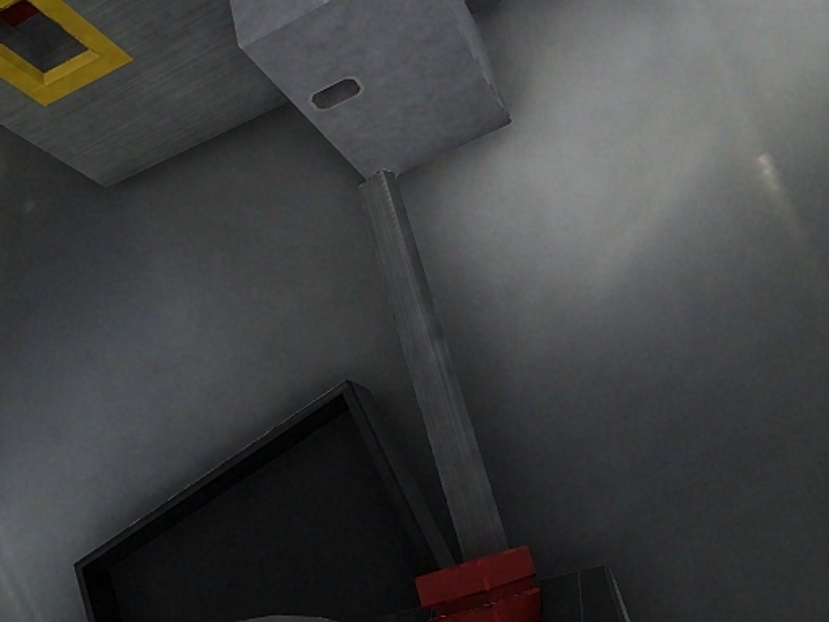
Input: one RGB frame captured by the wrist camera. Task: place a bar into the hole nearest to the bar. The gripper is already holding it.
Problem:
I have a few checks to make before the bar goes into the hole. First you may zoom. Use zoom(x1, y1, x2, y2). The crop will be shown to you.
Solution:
zoom(190, 60, 500, 370)
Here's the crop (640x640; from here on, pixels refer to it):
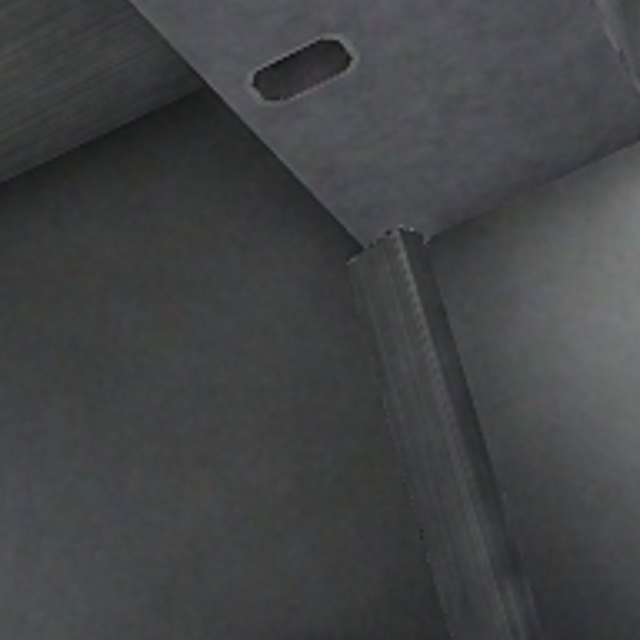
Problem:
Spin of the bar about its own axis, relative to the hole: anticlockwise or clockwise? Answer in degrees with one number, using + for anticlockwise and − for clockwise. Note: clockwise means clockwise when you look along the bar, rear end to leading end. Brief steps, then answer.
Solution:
Across its leading end, its midline runs from (353, 267) to (410, 221)
Matched to the hole, that would run from (341, 262) to (421, 226)
So it's rolled about 25° anticlockwise
Answer: 25
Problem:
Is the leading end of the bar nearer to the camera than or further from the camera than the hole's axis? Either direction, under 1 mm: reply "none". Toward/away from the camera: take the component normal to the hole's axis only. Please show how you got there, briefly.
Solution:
Leading end at (381, 245), hole at (301, 71)
Gap along the axis ≈ 23.9 mm
Pushed straight in, it lands at (337, 77)
Its miss has a component of 15.3 px further from the camera
Scale that way ≈ 5.77 px/mm
Offset = 15.3 / 5.77 = 2.7 mm
Answer: further
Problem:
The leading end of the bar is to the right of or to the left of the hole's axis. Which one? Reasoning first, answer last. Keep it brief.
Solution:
Leading end at (381, 245), hole at (301, 71)
Gap along the axis ≈ 23.9 mm
Pushed straight in, it lands at (337, 77)
Its miss has a component of 32.7 px to the right
Scale that way ≈ 8.63 px/mm
Offset = 32.7 / 8.63 = 3.8 mm
Answer: right
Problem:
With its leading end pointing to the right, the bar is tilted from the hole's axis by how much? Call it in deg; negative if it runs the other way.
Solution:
-2
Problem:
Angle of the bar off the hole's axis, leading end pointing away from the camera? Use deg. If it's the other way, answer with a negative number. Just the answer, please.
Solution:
-7
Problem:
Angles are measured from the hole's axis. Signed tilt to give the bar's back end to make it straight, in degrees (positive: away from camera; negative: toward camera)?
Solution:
-7°
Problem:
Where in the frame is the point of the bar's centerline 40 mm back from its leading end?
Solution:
(480, 580)
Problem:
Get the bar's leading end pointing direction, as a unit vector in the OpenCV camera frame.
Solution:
[-0.27, -0.91, 0.30]
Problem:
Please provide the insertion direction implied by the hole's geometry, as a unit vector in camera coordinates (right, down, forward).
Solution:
[-0.23, -0.88, 0.42]
